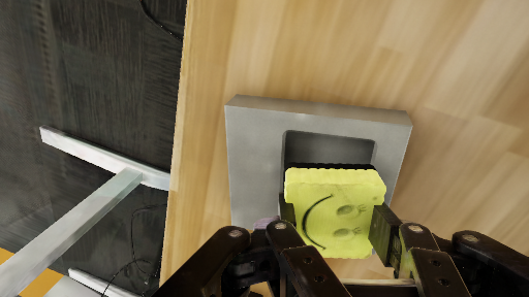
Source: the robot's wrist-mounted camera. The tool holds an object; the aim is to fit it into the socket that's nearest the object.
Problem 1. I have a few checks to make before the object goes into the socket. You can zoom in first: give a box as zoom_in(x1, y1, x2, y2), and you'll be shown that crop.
zoom_in(260, 90, 430, 260)
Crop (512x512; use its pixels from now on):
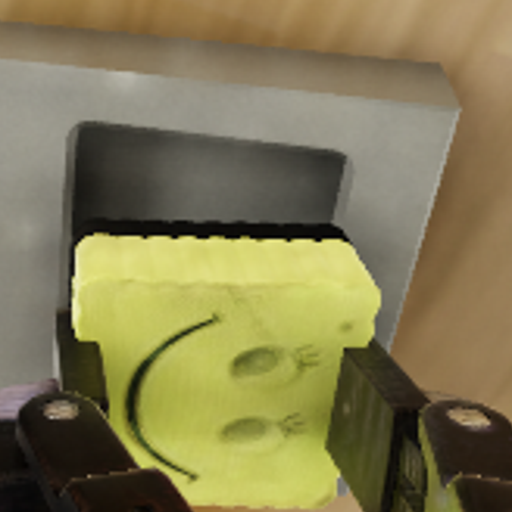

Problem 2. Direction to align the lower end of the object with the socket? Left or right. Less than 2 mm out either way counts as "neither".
Left

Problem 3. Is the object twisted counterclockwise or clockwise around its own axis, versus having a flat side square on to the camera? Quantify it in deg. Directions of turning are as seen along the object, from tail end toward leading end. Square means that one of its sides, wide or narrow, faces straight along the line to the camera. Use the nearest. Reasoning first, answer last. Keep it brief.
Across its leading end, its midline runs from (66, 329) to (326, 336)
Square to the camera, that would run from (70, 362) to (326, 302)
So it's rolled about 18° clockwise
So: Clockwise, 18°

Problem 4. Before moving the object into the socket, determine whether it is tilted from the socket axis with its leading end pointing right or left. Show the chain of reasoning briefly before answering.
Leading end at (195, 333)
20 mm back along its center line: (214, 400)
If it were straight, that would be at (187, 403)
The difference has a component of 26.4 px right
At about 5.87 px/mm, that's 26.4 / 5.87 = 4.5 mm
Its tail end leans asin(4.5 / 20) = 13° that way, so its leading end points left
So: Left

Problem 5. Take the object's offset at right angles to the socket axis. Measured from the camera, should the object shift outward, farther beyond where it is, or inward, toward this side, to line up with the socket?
Inward

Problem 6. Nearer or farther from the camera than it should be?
farther

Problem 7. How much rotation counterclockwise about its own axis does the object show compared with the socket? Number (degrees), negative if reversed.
0

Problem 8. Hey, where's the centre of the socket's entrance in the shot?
(191, 254)

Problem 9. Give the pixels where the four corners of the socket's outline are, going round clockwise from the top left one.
(66, 117), (359, 153), (306, 379), (56, 335)

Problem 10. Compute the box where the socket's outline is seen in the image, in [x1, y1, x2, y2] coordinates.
[56, 117, 359, 379]

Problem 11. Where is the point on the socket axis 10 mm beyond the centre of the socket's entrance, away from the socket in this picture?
(187, 282)

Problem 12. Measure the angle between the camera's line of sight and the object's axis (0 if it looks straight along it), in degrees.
37°

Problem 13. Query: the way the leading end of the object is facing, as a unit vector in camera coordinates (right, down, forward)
[0.03, -0.43, 0.90]

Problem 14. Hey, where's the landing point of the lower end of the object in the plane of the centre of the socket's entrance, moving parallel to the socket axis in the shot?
(200, 294)
